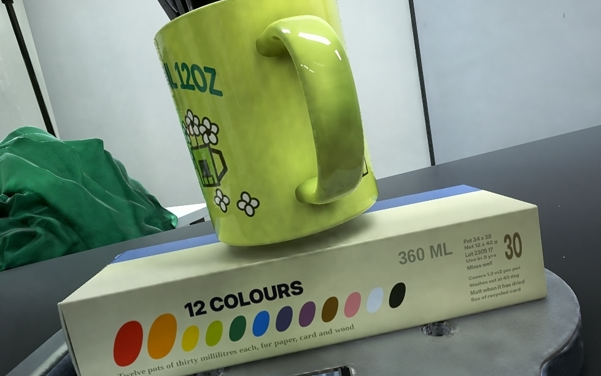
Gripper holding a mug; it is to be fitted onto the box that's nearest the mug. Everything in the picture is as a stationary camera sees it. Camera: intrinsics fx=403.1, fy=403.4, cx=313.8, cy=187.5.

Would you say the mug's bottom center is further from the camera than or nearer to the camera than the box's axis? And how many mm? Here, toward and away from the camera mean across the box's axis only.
3.3 mm further
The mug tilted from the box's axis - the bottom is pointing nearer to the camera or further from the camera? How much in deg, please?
2 deg further
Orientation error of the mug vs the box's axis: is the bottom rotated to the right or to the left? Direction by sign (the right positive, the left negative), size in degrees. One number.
+4
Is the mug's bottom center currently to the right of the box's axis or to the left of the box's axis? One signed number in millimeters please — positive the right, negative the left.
+0.6
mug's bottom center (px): (298, 214)
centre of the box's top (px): (300, 231)
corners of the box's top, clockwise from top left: (52, 304), (121, 251), (463, 183), (540, 205)
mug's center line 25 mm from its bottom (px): (285, 167)
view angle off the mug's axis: 76 deg
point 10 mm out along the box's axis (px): (296, 212)
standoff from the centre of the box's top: 8.3 mm
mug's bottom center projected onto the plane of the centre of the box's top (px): (301, 229)
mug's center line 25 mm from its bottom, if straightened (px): (289, 166)
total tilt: 4 deg
